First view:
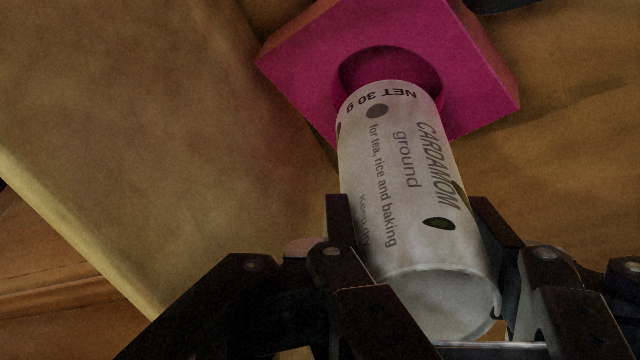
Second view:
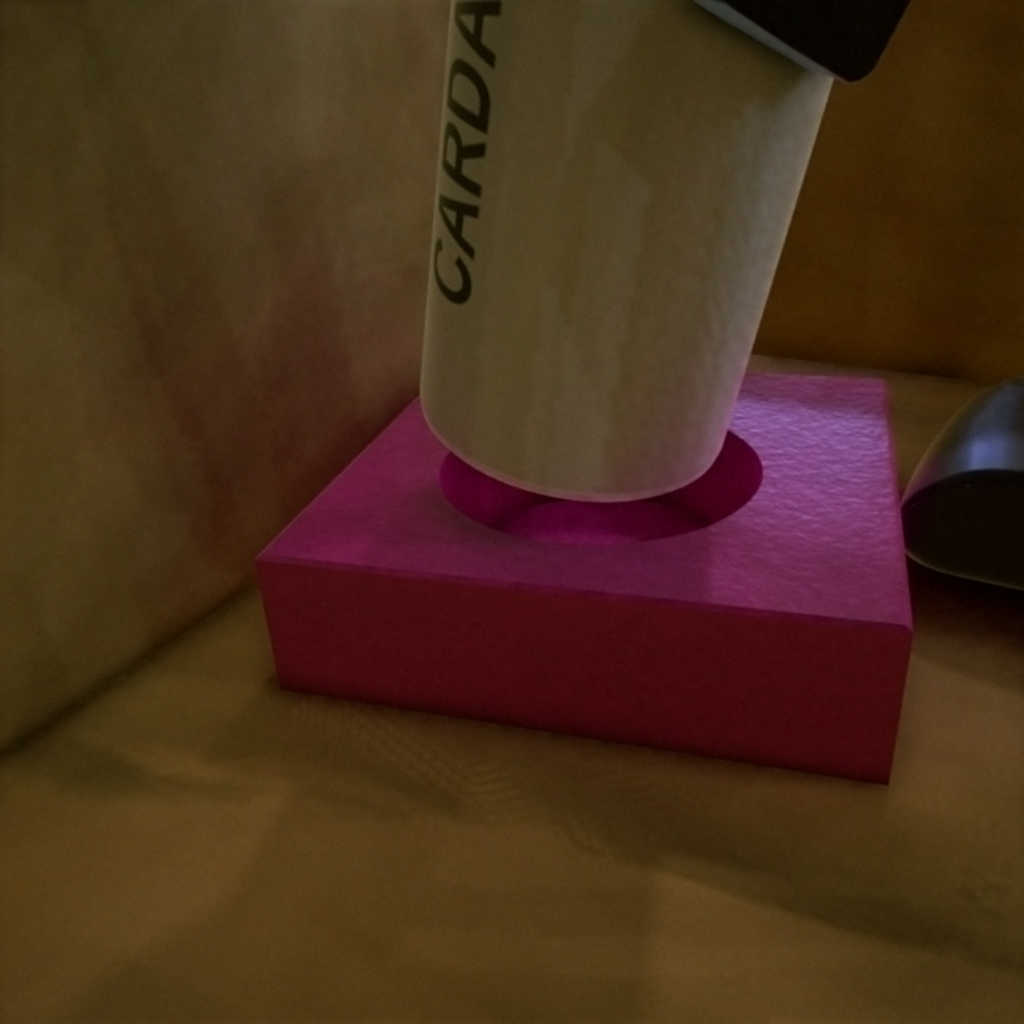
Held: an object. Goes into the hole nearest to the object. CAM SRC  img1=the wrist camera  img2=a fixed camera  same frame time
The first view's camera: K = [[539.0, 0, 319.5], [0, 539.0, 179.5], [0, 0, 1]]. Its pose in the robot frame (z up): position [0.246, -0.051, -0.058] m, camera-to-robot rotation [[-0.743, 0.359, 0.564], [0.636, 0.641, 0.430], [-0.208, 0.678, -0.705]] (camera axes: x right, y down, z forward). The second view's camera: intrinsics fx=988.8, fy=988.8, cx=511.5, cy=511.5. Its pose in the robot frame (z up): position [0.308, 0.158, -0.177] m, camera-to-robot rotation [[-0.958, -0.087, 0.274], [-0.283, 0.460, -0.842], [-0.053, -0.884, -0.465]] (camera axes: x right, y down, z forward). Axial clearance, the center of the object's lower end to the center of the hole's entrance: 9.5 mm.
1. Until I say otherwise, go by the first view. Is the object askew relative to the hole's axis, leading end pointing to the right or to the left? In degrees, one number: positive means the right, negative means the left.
-13

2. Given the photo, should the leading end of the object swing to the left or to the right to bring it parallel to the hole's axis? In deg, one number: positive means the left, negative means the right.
-13

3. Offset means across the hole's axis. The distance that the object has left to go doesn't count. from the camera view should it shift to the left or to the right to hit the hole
to the left

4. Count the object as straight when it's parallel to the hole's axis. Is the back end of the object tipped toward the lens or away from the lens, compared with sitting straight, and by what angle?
Toward the lens, 5°

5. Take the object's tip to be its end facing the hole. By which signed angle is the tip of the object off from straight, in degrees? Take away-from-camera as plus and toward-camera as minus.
+5°

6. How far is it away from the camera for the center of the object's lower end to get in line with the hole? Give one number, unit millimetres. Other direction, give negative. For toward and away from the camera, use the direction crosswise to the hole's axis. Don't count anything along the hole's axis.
-5.6

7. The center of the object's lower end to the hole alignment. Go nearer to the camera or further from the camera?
Nearer
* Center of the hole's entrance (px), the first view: [386, 96]
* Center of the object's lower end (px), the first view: [386, 122]
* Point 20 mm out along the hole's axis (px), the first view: [379, 127]
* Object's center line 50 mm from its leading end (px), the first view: [404, 211]
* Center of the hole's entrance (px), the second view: [598, 465]
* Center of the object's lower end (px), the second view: [570, 415]
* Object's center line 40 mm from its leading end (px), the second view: [630, 96]
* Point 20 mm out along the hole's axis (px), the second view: [596, 325]
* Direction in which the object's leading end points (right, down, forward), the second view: [-0.13, 0.79, 0.60]
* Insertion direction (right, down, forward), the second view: [0.05, 0.88, 0.46]
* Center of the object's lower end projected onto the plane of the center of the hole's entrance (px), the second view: [572, 481]
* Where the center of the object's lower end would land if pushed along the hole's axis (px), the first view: [389, 108]

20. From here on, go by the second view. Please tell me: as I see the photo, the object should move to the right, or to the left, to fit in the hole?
To the right

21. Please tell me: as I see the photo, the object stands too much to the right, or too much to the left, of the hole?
Too much to the left
